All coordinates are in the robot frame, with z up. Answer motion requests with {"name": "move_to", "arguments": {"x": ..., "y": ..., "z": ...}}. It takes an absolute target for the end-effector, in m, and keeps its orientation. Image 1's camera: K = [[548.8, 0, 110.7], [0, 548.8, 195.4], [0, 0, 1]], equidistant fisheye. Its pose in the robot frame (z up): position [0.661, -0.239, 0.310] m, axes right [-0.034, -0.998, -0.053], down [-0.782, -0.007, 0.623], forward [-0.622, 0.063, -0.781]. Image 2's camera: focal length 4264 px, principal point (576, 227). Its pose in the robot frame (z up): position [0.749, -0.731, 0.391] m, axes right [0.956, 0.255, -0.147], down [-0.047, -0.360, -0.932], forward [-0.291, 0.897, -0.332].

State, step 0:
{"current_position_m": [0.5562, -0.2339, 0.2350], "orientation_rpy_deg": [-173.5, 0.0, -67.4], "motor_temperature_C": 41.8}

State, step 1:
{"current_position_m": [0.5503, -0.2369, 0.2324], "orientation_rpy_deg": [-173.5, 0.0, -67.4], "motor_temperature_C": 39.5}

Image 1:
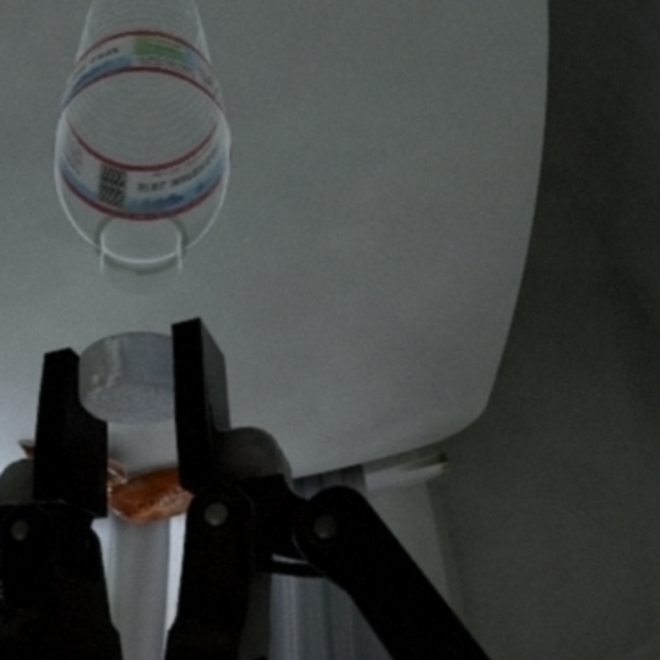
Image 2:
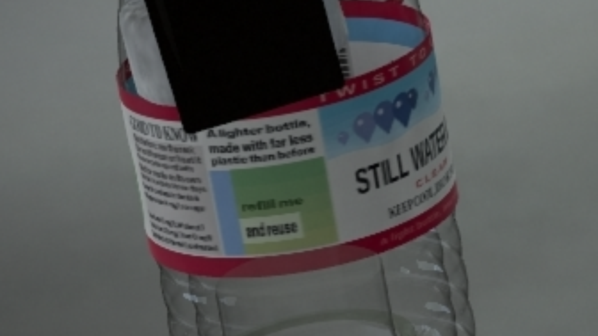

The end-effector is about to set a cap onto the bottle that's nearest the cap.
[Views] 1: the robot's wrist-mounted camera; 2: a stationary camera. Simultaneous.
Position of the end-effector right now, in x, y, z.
[0.5503, -0.2369, 0.2324]

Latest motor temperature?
39.5 C

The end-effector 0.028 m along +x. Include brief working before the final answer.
Now at [0.5503, -0.2369, 0.2324]
Move by [0.0280, 0.0000, 0.0000]
x: 0.5503 + 0.0280 = 0.5783
y: -0.2369 + 0.0000 = -0.2369
z: 0.2324 + 0.0000 = 0.2324
So: {"name": "move_to", "arguments": {"x": 0.5783, "y": -0.2369, "z": 0.2324}}

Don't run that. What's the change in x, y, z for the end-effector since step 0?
[-0.0059, -0.0030, -0.0026]
